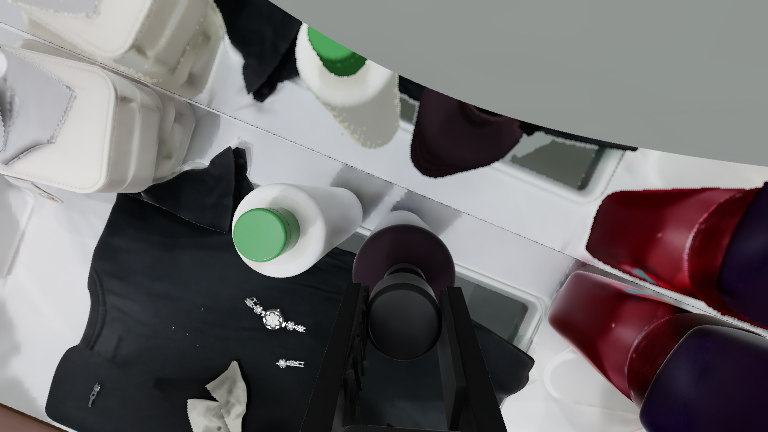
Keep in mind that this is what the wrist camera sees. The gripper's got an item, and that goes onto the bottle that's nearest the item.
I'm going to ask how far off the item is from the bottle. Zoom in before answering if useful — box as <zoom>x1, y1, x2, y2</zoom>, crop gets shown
<zoom>360, 230, 490, 360</zoom>
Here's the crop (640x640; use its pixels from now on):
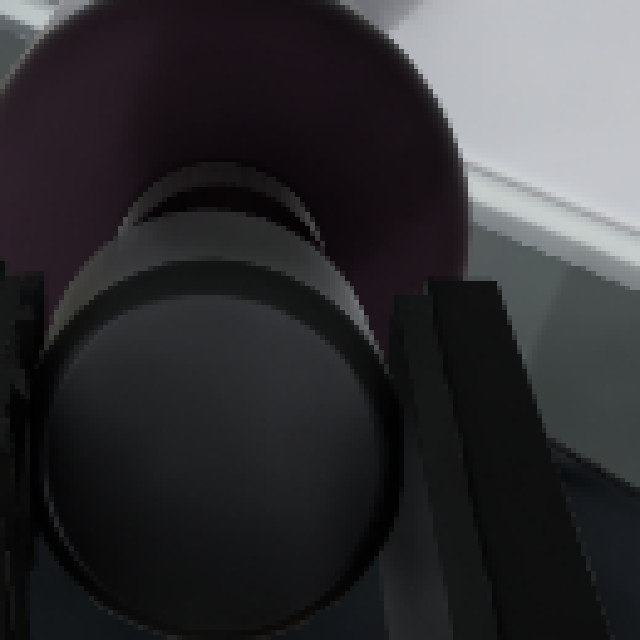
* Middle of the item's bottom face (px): [209, 373]
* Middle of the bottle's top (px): [220, 296]
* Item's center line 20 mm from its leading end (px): [211, 447]
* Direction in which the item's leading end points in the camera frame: [0.05, -0.02, 1.00]
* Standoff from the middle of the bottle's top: 18.9 mm
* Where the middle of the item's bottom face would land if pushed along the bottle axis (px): [207, 309]
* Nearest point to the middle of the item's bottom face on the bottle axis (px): [225, 358]
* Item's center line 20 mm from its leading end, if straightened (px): [212, 461]
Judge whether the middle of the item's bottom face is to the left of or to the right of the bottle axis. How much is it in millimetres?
Left, 1.7 mm
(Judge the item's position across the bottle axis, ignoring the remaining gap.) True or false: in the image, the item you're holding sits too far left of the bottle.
True
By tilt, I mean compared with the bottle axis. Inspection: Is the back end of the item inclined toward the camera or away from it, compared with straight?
The back end is inclined 4° toward the camera.
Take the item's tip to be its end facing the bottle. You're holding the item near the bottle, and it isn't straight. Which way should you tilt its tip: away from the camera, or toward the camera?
toward
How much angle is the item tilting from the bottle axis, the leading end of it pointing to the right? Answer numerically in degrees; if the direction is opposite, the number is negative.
0
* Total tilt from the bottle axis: 4 degrees
